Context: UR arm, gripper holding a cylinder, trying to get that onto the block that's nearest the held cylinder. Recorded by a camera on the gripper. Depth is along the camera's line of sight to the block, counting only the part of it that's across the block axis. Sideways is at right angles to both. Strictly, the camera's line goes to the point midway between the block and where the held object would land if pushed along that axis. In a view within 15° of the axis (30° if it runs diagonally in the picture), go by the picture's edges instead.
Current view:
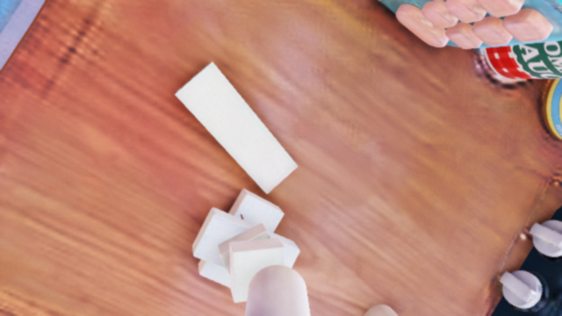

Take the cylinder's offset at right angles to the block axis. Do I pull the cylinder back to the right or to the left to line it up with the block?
left
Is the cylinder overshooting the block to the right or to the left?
right
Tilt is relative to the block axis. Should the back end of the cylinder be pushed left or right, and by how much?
Right, 14°
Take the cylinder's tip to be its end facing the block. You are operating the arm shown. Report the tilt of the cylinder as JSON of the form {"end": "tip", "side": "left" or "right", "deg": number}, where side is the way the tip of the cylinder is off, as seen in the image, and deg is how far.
{"end": "tip", "side": "right", "deg": 14}
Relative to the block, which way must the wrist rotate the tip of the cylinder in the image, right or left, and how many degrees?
Left, 14 degrees
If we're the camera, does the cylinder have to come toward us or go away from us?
toward us
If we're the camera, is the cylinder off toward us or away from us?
away from us
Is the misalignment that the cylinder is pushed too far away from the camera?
Yes
